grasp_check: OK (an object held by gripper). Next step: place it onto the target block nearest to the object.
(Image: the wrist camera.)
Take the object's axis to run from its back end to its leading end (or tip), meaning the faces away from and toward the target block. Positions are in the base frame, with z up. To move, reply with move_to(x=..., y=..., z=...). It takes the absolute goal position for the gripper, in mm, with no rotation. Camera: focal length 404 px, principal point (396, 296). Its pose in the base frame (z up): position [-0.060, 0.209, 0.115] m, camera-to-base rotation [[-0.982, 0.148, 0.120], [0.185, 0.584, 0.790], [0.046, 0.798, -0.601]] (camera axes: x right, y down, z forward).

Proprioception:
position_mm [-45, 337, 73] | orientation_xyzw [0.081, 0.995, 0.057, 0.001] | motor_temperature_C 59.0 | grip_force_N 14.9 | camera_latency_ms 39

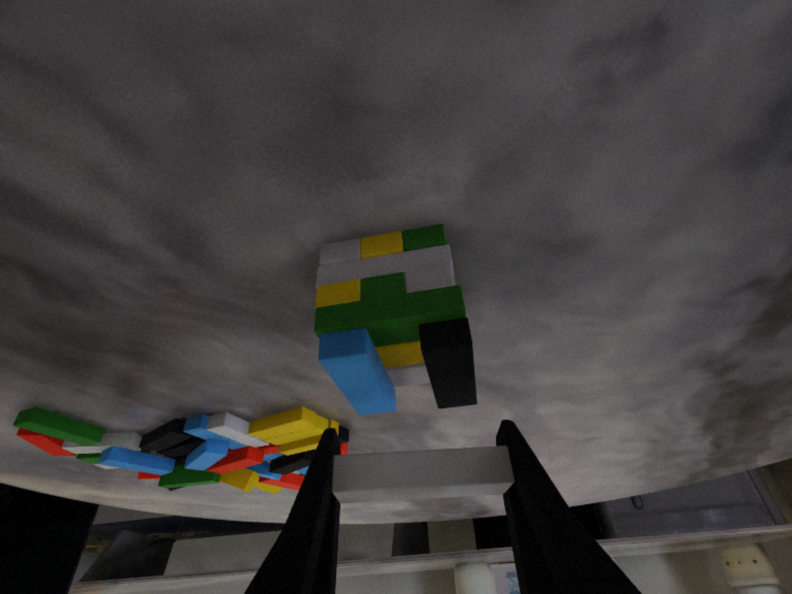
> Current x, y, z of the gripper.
[-45, 337, 73]
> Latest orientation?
[0.081, 0.995, 0.057, 0.001]
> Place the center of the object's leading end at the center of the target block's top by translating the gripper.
move_to(x=-41, y=341, z=35)
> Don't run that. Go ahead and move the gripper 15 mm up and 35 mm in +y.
move_to(x=-45, y=372, z=88)
